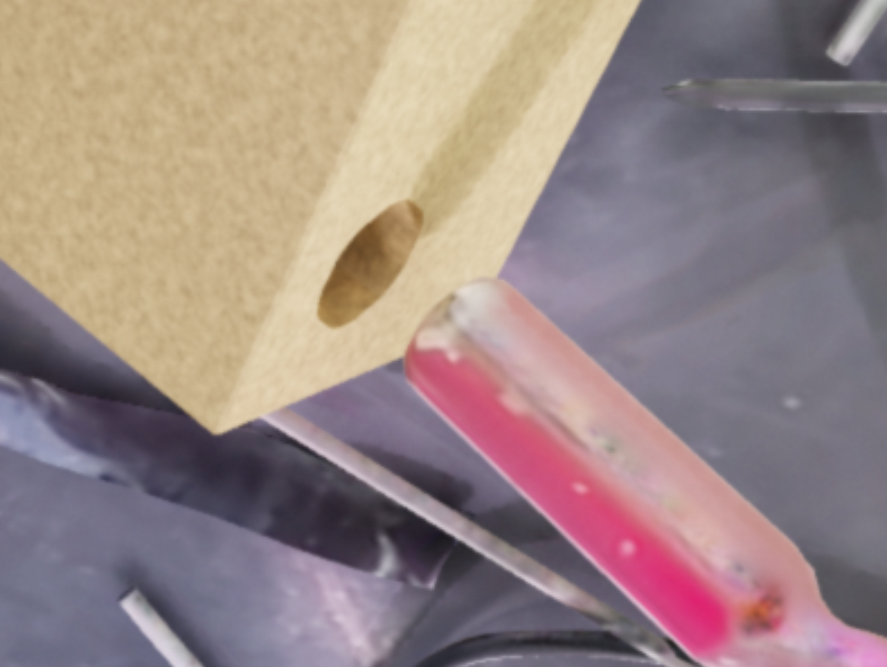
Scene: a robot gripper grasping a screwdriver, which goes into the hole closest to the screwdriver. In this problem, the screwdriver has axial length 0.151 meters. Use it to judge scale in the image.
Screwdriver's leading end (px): [437, 313]
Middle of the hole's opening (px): [371, 264]
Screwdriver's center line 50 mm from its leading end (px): [761, 618]
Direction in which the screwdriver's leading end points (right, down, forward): [-0.71, -0.64, 0.29]
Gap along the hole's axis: 8 mm
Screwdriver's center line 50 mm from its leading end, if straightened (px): [792, 580]
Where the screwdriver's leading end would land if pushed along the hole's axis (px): [384, 274]
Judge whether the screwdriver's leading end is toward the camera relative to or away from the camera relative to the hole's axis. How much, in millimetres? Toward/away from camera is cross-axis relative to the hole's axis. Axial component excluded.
Away, 5 mm
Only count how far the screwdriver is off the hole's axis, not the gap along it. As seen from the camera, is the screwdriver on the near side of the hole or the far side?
far
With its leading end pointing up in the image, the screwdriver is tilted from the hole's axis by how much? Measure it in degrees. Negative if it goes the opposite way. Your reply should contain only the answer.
6
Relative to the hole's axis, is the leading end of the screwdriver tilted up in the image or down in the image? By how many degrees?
Up, 6 degrees
